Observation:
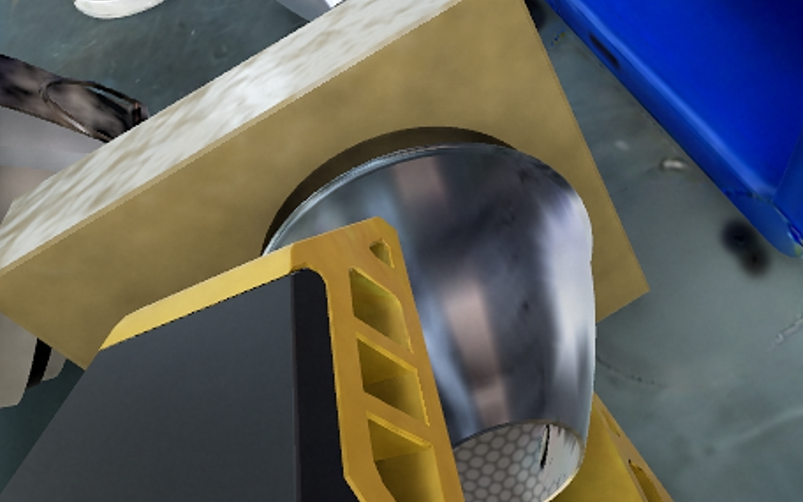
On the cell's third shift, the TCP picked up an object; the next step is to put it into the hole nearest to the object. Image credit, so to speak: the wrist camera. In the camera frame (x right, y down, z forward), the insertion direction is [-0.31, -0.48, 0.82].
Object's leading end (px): (432, 288)
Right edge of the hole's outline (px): (555, 206)
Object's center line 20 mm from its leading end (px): (456, 359)
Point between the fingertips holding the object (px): (472, 314)
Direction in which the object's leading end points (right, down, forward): [-0.29, -0.54, 0.79]
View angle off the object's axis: 47°
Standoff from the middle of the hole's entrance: 19.5 mm
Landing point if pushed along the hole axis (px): (412, 236)
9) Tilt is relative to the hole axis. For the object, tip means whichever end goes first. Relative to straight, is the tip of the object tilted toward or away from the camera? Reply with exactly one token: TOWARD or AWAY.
TOWARD
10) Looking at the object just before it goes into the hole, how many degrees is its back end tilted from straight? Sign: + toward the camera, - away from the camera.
-3°
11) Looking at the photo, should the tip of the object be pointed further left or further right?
It should be pointed further left.
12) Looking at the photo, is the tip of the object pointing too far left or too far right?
It's pointing too far right.
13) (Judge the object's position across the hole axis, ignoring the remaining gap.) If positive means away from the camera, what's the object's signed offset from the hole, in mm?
-8.3 mm
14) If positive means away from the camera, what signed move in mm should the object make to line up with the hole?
+8.3 mm
